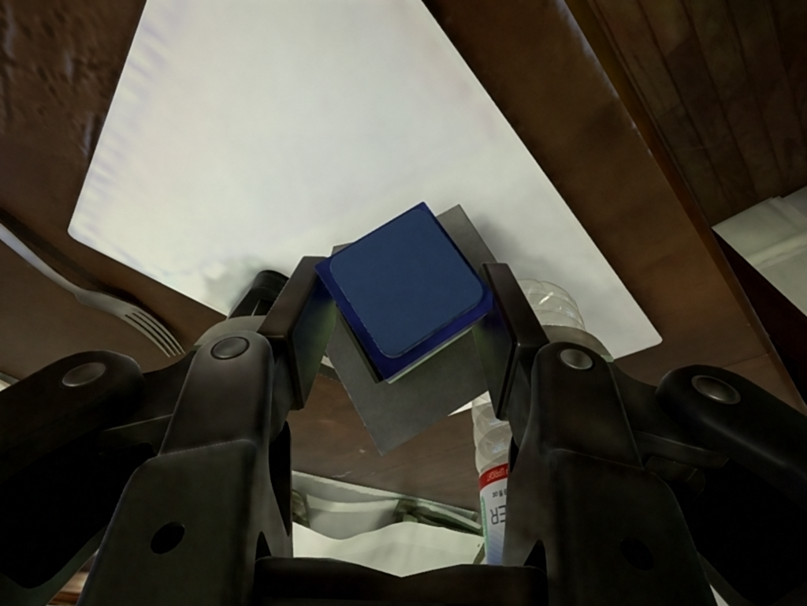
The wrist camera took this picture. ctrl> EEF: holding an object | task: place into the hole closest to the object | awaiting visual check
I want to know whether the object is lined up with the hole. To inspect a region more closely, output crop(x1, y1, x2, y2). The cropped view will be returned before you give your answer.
crop(270, 200, 520, 450)
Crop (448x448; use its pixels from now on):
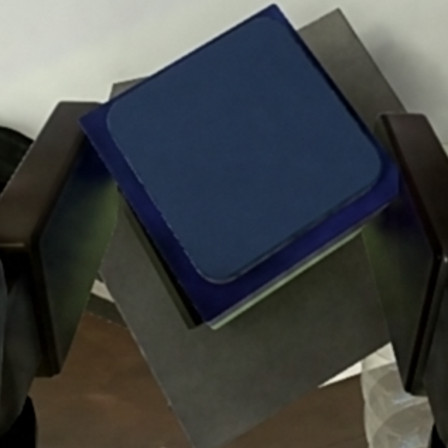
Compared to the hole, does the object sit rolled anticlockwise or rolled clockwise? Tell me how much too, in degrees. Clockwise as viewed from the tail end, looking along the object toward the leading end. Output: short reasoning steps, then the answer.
Across its leading end, its midline runs from (168, 257) to (307, 167)
Matched to the hole, that would run from (165, 253) to (310, 171)
So it's rolled about 3° anticlockwise
Final answer: 3 degrees anticlockwise
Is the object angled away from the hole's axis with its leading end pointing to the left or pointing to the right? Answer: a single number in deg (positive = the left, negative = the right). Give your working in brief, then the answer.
Leading end at (239, 211)
30 mm back along its center line: (241, 169)
If it were straight, that would be at (242, 181)
The difference has a component of 0.6 px to the left
At about 6.97 px/mm, that's 0.6 / 6.97 = 0.1 mm
Its tail end leans asin(0.1 / 30) = 0° that way
Final answer: 0
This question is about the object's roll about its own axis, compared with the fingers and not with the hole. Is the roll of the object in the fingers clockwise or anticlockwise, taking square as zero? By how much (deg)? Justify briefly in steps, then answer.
Across its leading end, its midline runs from (168, 257) to (307, 167)
Square in the fingers, that would run from (155, 208) to (322, 214)
So it's rolled about 35° anticlockwise
Final answer: 35 degrees anticlockwise
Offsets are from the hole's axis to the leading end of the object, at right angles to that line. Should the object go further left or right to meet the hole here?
left
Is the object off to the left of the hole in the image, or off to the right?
It's off to the right.
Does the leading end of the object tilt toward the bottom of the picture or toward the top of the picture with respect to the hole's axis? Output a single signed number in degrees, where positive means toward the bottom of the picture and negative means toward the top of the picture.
4
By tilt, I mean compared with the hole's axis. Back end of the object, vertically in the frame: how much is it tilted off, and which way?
4°, up
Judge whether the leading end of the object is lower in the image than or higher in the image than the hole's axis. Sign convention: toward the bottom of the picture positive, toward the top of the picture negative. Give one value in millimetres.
0.6
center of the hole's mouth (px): (222, 209)
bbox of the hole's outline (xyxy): [105, 96, 341, 331]
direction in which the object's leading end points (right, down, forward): [-0.01, 0.25, 0.97]
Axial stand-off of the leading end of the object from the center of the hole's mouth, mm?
Hard to tell when looking along the axis: probably 0 to 8 mm. A look from the side would settle it.
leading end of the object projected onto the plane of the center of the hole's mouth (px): (239, 212)
